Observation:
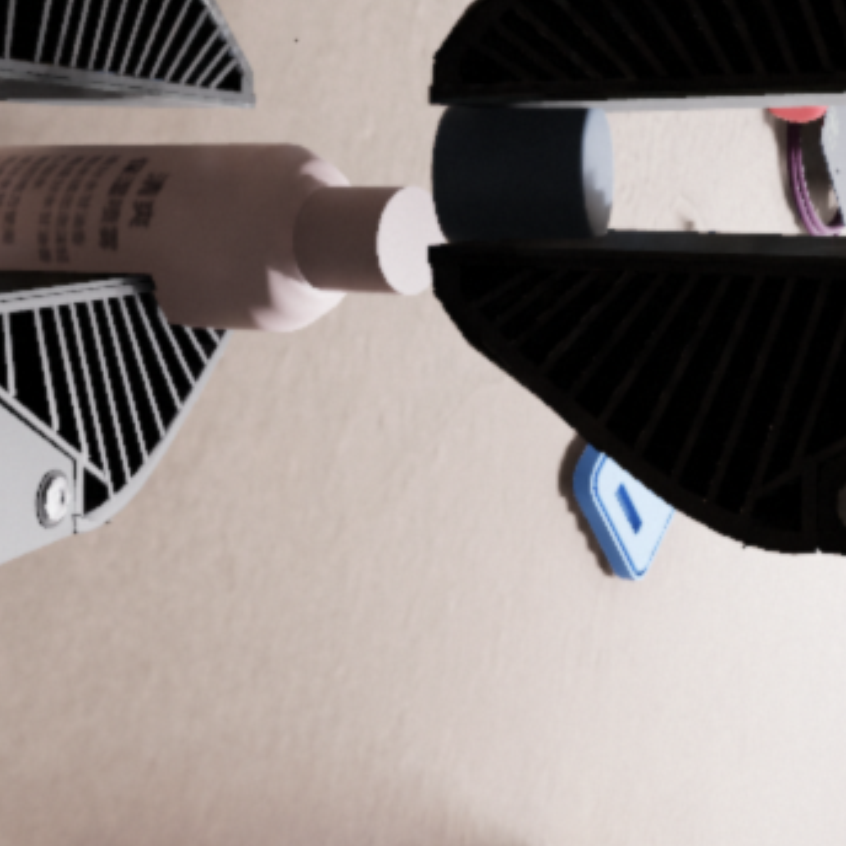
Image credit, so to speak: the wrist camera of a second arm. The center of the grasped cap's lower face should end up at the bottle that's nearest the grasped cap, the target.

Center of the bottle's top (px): (412, 240)
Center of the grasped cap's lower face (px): (453, 174)
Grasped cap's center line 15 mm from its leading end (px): (599, 173)
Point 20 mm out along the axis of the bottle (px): (574, 244)
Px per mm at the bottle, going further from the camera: 5.9
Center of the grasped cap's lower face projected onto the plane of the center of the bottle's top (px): (386, 174)
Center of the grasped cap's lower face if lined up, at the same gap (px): (478, 242)
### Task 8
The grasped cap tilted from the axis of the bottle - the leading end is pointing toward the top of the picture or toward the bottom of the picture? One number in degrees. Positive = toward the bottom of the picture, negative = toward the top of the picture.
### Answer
1
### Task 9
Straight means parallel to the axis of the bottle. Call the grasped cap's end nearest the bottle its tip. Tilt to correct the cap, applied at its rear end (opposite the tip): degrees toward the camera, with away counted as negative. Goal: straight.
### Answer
17°
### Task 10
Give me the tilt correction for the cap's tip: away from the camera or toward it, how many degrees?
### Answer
Away from the camera, 17°
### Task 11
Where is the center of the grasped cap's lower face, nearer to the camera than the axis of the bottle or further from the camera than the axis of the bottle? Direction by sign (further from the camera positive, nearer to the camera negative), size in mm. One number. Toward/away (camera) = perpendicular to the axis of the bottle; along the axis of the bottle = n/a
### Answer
-4.5
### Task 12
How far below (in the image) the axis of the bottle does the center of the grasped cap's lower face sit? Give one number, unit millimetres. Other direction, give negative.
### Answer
-6.9
